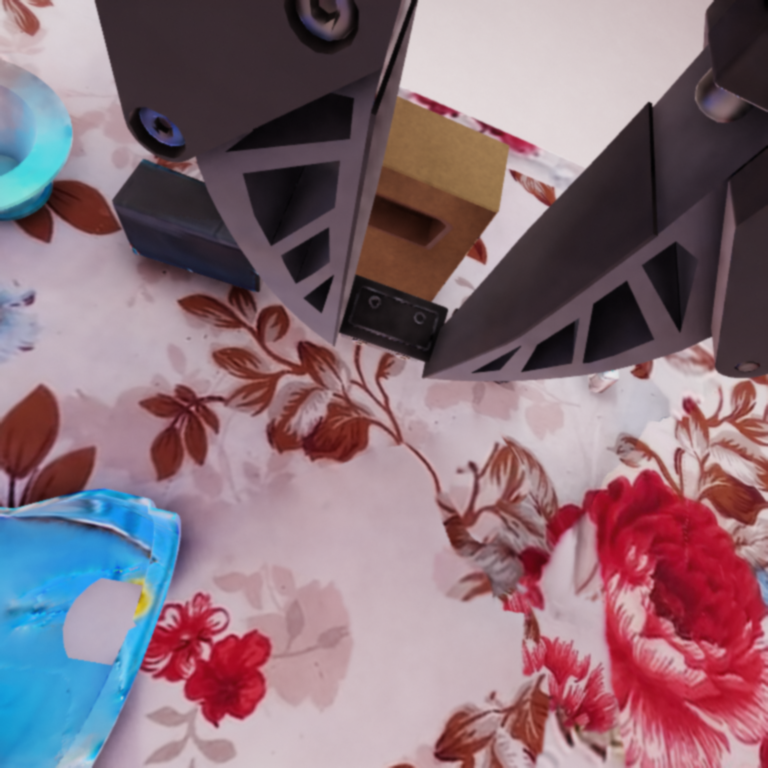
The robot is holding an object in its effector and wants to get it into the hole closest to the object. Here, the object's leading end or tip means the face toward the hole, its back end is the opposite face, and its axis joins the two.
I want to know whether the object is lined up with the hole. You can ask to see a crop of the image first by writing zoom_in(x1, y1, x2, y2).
zoom_in(270, 130, 520, 380)
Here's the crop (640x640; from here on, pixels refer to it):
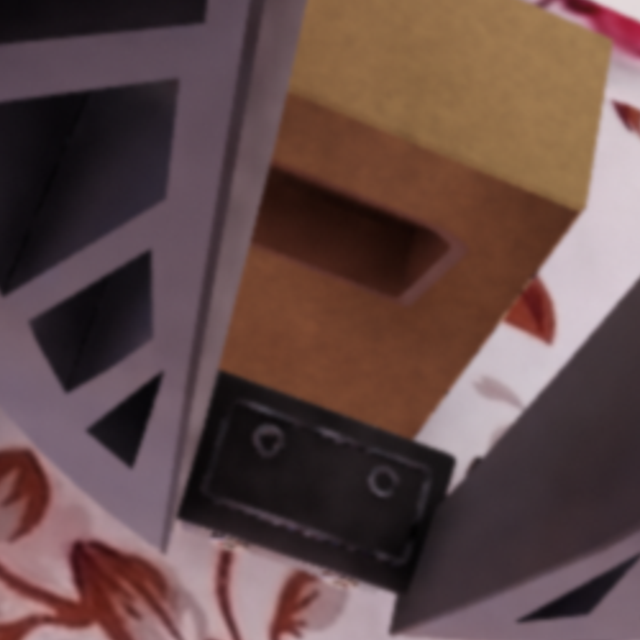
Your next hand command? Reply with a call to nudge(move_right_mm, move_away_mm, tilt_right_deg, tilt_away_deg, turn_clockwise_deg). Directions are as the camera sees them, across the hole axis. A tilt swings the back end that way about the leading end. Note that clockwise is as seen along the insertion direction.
nudge(-6.2, -4.8, 2, -15, 0)
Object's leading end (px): (328, 424)
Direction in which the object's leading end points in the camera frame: [0.28, -0.95, 0.15]
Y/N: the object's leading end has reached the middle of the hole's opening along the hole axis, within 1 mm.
No
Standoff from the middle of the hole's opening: 20.3 mm
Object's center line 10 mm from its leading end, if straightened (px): (307, 506)
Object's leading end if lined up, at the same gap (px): (275, 381)
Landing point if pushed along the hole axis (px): (366, 274)
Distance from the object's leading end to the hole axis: 7.9 mm
